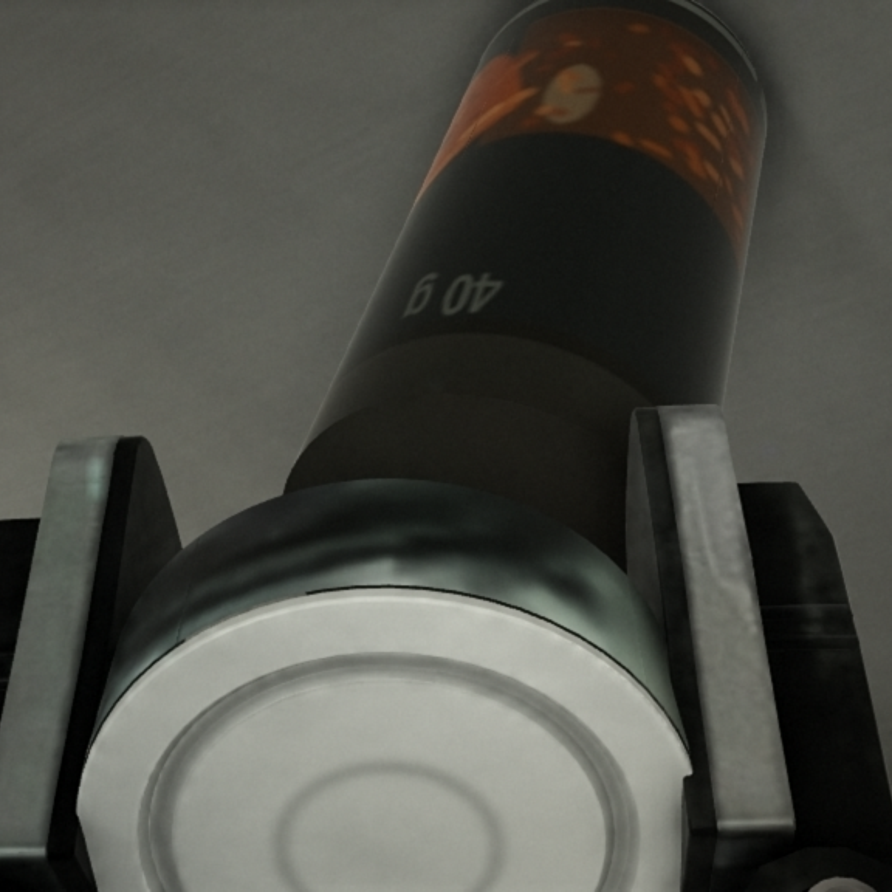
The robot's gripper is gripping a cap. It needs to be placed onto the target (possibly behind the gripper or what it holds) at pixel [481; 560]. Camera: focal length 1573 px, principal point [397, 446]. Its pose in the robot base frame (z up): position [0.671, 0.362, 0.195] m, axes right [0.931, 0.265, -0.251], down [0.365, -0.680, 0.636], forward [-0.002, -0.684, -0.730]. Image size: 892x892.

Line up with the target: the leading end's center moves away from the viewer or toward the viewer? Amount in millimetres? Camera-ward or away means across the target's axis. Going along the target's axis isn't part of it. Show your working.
Leading end at [392, 720], target at [481, 560]
Gap along the axis ≈ 35.3 mm
Pushed straight on, it lands at [494, 412]
Its miss has a component of 144.8 px toward the viewer
Scale that way ≈ 7.92 px/mm
Offset = 144.8 / 7.92 = 18.3 mm
=> 18.3 mm away
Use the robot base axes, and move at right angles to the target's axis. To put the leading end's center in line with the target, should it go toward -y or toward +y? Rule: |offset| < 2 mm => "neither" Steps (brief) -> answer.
Move to the right ≈ 2.9 mm, along [1.00, 0.09, 0.00]
Move away from the viewer ≈ 18.3 mm, along [0.09, -1.00, 0.00]
y: 2.9 × 0.09 + 18.3 × -1.0 = -18.0 mm
=> -y
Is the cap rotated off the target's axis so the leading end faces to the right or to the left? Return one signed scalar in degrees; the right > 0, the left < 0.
-11
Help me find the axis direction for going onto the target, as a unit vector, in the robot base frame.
[0.00, 0.00, -1.00]
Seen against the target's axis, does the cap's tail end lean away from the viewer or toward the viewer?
toward
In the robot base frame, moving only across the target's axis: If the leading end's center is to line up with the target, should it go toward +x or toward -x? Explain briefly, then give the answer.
Move to the right ≈ 2.9 mm, along [1.00, 0.09, 0.00]
Move away from the viewer ≈ 18.3 mm, along [0.09, -1.00, 0.00]
x: 2.9 × 1.0 + 18.3 × 0.09 = 4.5 mm
=> +x
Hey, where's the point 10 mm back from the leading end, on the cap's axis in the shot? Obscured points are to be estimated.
[389, 819]
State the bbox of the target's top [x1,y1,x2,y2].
[282, 395, 692, 703]
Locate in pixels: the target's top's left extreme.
[280, 495]
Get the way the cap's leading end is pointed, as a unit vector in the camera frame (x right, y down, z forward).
[0.02, -0.51, 0.86]
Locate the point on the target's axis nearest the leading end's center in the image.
[386, 868]
